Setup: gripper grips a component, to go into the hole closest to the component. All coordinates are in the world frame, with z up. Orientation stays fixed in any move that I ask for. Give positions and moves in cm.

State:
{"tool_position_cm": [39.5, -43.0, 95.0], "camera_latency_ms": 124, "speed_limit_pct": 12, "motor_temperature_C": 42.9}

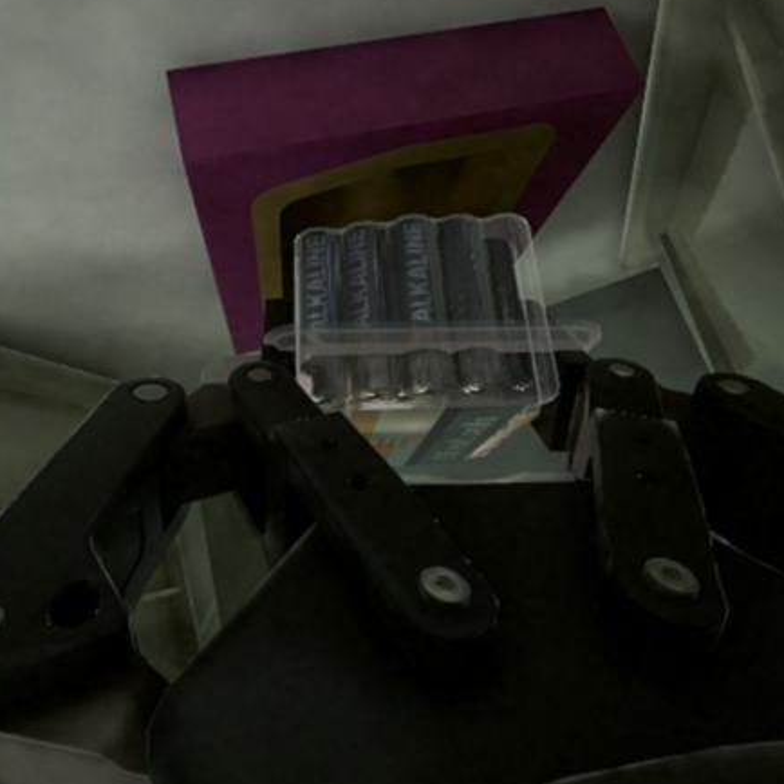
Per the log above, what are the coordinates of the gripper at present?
[39.5, -43.0, 95.0]

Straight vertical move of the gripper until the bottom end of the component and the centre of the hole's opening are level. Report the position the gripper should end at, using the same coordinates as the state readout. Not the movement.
[39.5, -43.0, 93.8]

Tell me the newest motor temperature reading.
42.9 C

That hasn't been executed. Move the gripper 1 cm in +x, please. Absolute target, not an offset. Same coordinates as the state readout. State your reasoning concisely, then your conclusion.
Now at [39.5, -43.0, 95.0]
Move by [1.0, 0.0, 0.0]
x: 39.5 + 1.0 = 40.5
y: -43.0 + 0.0 = -43.0
z: 95.0 + 0.0 = 95.0
Final answer: [40.5, -43.0, 95.0]
